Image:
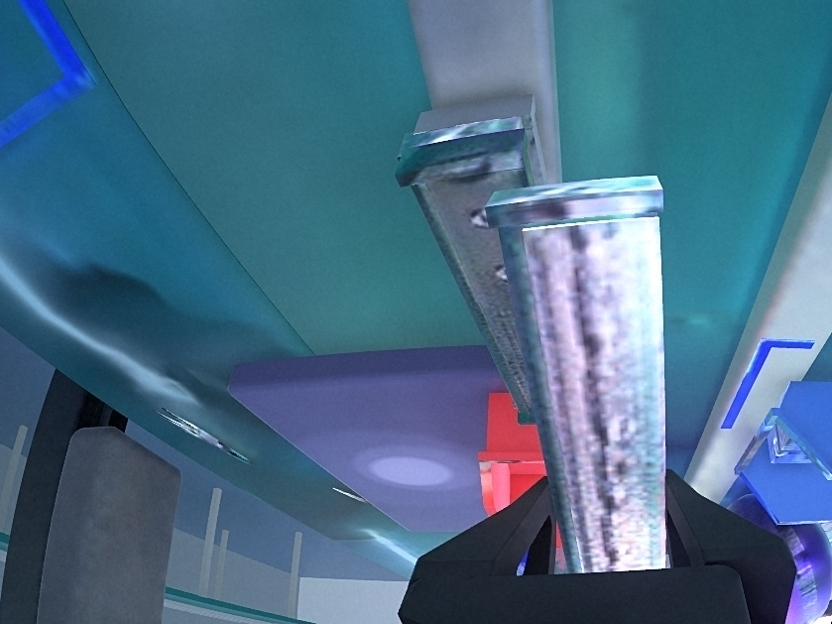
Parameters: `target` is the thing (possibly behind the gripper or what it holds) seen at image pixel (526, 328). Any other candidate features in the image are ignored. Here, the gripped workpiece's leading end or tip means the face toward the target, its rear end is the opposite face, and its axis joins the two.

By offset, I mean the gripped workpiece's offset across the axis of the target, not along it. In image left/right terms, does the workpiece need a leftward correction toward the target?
Yes

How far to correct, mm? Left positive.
30.4 mm

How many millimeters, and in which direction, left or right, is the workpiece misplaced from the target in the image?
30.4 mm, right

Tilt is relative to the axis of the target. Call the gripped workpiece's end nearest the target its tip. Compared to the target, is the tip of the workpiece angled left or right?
Right.

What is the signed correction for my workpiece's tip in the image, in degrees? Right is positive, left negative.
-2°

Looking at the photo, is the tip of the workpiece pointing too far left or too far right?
It's pointing too far right.

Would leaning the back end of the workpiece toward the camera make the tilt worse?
Yes

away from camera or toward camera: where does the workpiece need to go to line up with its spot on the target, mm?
away from camera, 23.7 mm

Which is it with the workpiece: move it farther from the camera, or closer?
Move it farther from the camera, 23.7 mm.

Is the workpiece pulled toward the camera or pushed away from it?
pulled
